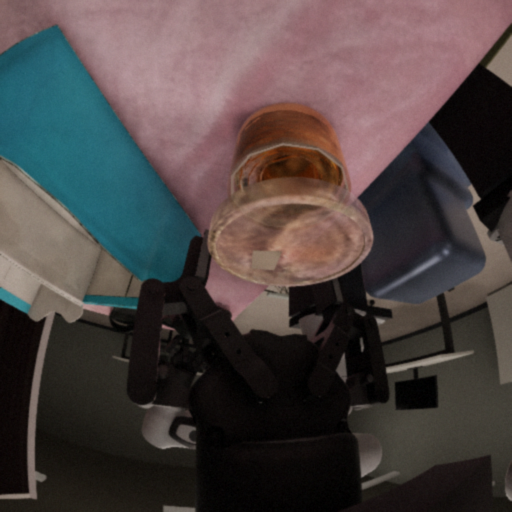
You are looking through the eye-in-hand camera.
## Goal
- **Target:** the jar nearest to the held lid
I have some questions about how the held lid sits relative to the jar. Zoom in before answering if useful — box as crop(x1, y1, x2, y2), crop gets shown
crop(200, 90, 460, 350)
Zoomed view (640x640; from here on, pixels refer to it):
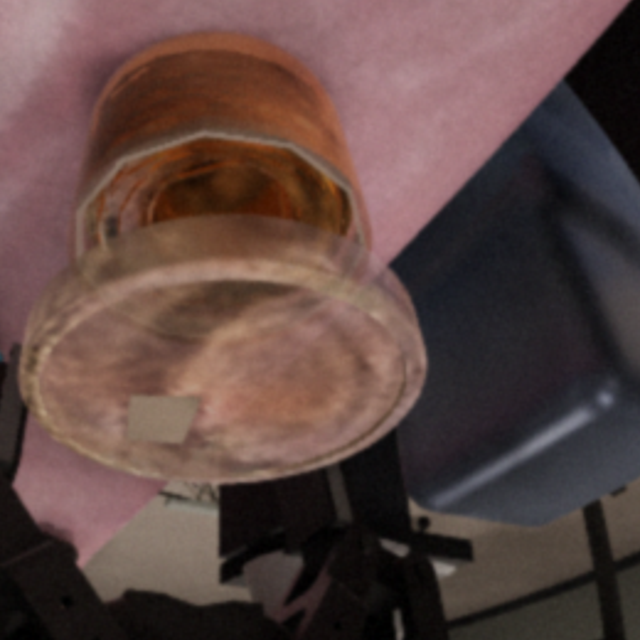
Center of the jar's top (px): x=219, y=253
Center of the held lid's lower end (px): x=222, y=362
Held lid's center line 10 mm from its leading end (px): x=223, y=400
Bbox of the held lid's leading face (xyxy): [24, 214, 416, 449]
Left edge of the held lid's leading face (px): x=32, y=370
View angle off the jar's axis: 45°
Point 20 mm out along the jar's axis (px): x=221, y=309
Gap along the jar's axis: 41 mm
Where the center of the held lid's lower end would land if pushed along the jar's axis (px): x=218, y=235
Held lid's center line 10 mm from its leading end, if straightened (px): x=222, y=400
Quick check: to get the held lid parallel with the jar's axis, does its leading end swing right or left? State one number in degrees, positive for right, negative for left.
+1
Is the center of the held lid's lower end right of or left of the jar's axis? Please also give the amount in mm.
0 mm
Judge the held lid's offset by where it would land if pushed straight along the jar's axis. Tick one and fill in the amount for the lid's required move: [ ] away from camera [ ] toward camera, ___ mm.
Away from camera, 7 mm
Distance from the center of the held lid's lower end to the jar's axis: 7 mm
